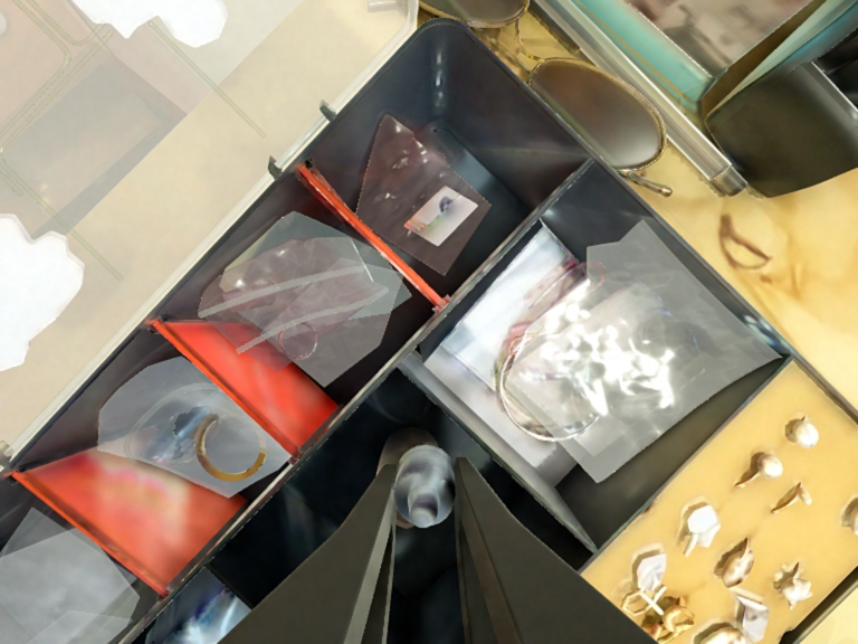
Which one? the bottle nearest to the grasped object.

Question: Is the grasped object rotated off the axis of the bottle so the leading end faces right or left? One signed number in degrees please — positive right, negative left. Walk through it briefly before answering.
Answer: Leading end at [426, 474]
20 mm back along its center line: [424, 511]
If it were straight, that would be at [426, 512]
The difference has a component of 1.8 px left
At about 4.42 px/mm, that's 1.8 / 4.42 = 0.4 mm
Its tail end leans asin(0.4 / 20) = 1° that way, so its leading end points right
Answer: 1
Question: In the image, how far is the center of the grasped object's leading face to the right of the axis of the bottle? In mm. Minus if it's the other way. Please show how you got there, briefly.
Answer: Leading end at [426, 474], bottle at [406, 506]
Gap along the axis ≈ 0.9 mm
Pushed straight on, it lands at [426, 472]
Its miss has a component of 17.9 px right
Scale that way ≈ 3.57 px/mm
Offset = 17.9 / 3.57 = 5.0 mm
Answer: 5.0
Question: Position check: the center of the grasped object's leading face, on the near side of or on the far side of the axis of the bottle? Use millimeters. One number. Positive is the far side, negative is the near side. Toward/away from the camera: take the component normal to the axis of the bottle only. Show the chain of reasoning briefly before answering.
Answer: Leading end at [426, 474], bottle at [406, 506]
Gap along the axis ≈ 0.9 mm
Pushed straight on, it lands at [426, 472]
Its miss has a component of 34.8 px to the near side
Scale that way ≈ 3.51 px/mm
Offset = 34.8 / 3.51 = 9.9 mm
Answer: -9.9
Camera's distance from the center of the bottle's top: 12.1 cm
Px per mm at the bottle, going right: 3.6
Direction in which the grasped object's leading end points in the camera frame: [0.02, -0.04, 1.00]
